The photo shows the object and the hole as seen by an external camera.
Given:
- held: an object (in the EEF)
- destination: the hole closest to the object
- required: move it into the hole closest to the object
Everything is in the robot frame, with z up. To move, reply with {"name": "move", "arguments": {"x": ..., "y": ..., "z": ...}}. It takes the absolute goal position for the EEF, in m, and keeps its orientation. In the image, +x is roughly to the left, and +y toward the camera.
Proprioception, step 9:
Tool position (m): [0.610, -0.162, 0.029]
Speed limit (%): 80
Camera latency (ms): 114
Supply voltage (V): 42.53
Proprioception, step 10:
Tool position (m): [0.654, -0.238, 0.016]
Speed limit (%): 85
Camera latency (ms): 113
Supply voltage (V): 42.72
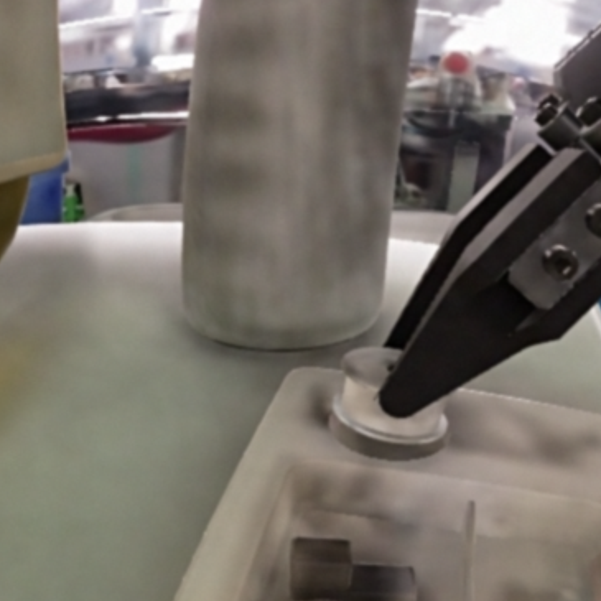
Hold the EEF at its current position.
{"name": "move", "arguments": {"x": 0.654, "y": -0.238, "z": 0.016}}
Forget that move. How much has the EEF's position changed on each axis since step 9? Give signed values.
[0.044, -0.076, -0.013]
